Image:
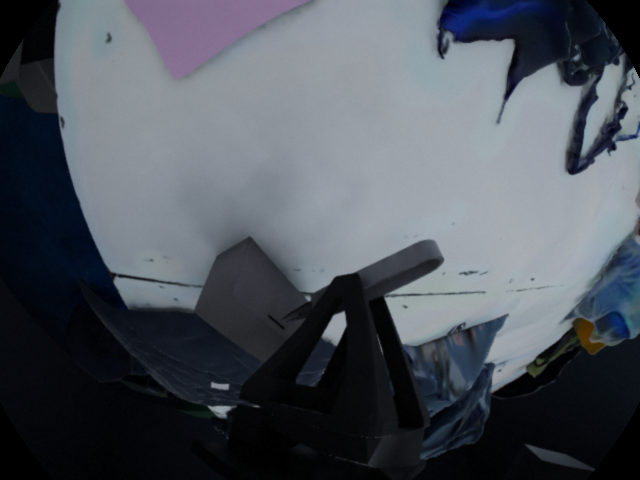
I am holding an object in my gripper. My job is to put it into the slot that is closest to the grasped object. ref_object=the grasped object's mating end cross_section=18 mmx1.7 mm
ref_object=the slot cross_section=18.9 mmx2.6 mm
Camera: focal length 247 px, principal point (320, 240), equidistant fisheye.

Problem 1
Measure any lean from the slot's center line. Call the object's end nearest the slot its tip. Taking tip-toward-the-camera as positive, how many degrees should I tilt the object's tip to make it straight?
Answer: 9 degrees

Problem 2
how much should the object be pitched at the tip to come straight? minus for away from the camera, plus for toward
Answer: +9°

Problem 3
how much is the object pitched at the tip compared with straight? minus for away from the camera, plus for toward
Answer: -9°

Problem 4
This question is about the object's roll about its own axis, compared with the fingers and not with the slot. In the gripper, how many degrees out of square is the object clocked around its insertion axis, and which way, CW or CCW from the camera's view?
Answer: 7° CCW

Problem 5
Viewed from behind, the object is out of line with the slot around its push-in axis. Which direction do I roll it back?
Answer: Clockwise
